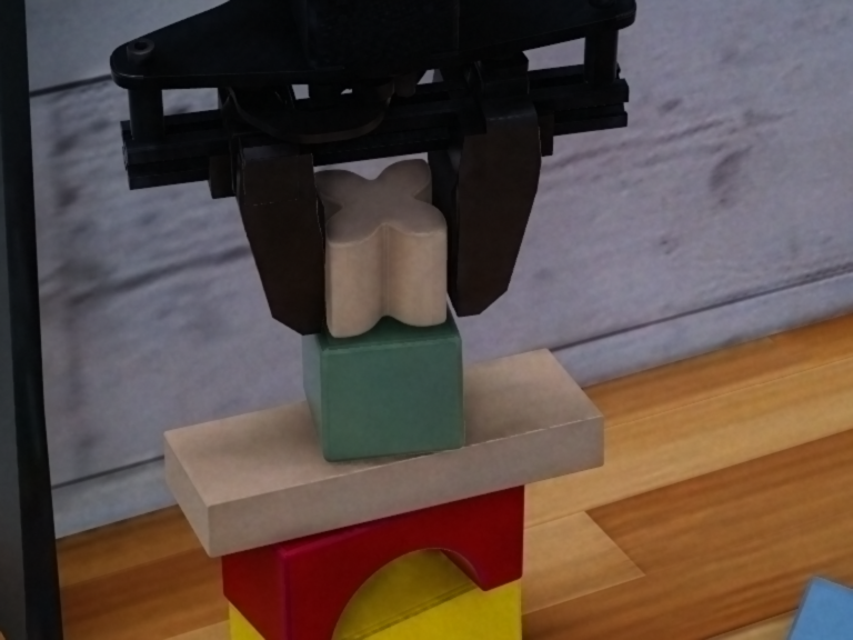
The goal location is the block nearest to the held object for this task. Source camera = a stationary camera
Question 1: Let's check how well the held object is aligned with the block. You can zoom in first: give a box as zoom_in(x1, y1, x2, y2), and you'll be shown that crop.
zoom_in(230, 100, 560, 430)
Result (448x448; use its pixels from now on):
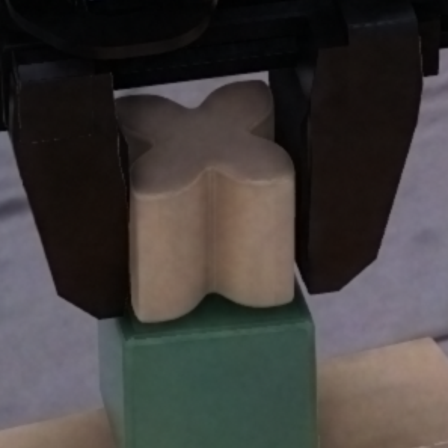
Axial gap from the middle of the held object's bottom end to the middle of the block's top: 2 mm

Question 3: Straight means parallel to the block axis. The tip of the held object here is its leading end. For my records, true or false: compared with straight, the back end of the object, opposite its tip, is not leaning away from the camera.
True

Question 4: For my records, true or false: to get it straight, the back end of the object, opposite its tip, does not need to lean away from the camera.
False
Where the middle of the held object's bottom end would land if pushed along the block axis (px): (203, 278)
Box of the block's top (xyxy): [93, 222, 313, 338]
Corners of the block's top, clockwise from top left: (93, 241), (276, 222), (313, 317), (123, 338)
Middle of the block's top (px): (201, 279)
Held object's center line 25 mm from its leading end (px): (201, 135)
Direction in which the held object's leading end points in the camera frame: [0.00, 0.76, 0.65]

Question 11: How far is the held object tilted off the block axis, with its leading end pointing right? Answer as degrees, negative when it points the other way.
0

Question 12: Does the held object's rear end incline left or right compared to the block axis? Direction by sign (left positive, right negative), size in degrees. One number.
0

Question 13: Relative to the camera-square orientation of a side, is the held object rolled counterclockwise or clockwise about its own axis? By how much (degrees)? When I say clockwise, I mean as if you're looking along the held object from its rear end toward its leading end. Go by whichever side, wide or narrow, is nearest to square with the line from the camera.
Counterclockwise, 9 degrees
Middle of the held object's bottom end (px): (203, 265)

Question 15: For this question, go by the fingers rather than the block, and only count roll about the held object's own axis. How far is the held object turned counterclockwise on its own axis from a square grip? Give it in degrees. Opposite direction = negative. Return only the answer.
-1
